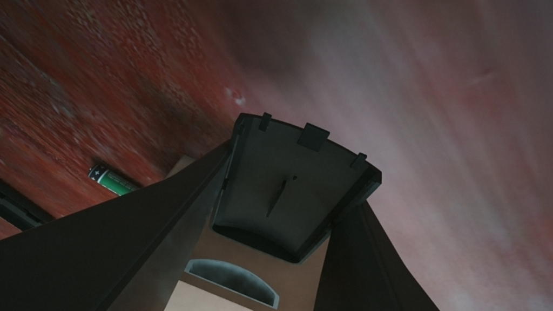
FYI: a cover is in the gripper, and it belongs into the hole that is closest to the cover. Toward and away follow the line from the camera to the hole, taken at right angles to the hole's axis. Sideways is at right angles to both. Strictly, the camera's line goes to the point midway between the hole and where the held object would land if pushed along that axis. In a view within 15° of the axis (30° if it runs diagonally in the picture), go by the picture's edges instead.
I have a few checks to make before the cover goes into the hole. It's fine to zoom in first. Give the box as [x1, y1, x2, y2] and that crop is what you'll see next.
[100, 31, 380, 311]
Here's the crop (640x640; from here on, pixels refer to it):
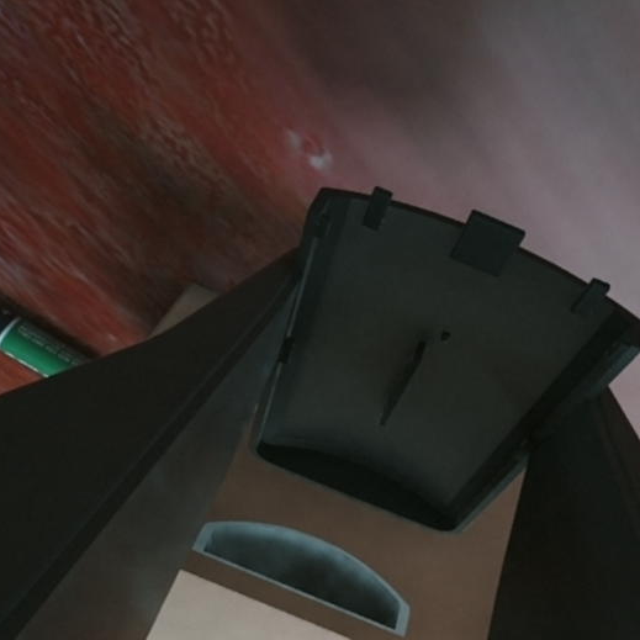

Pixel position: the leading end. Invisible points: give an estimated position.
(356, 479)

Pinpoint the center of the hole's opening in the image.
(308, 565)

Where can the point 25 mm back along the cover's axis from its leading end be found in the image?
(399, 403)

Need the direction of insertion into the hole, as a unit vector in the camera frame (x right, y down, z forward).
[-0.34, 0.70, 0.63]

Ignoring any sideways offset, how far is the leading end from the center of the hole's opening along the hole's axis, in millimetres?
31.3 mm

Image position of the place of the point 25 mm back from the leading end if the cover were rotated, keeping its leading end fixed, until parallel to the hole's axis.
(409, 388)

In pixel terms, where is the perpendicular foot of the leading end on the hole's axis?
(357, 482)

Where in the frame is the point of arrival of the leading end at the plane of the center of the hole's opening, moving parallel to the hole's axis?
(308, 562)

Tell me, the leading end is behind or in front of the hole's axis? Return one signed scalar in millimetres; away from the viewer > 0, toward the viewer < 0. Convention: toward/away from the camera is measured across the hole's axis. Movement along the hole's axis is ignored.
0.4

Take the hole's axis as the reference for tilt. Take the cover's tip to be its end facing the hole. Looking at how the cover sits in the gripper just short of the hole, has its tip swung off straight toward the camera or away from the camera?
Its tip has swung 7° away from the camera.

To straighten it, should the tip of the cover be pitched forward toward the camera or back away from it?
The tip should be pitched forward toward the camera.
